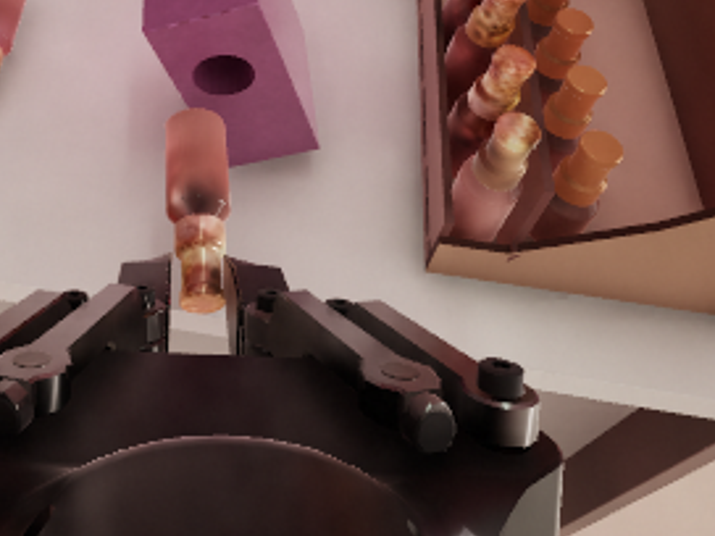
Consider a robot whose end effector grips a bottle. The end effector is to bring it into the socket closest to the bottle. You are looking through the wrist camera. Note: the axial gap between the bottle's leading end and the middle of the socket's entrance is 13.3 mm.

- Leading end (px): (194, 123)
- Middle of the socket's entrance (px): (223, 75)
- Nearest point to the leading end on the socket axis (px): (225, 109)
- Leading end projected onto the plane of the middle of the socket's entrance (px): (193, 89)

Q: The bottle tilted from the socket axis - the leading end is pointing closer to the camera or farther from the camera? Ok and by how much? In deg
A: 1 deg closer

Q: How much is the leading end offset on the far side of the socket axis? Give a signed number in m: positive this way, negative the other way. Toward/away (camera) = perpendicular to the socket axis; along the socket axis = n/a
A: 0.0066

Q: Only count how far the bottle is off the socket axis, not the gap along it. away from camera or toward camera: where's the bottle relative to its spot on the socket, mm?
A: away from camera, 6.6 mm

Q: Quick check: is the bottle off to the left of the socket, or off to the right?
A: It's off to the left.

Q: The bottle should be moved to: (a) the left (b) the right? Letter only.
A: b
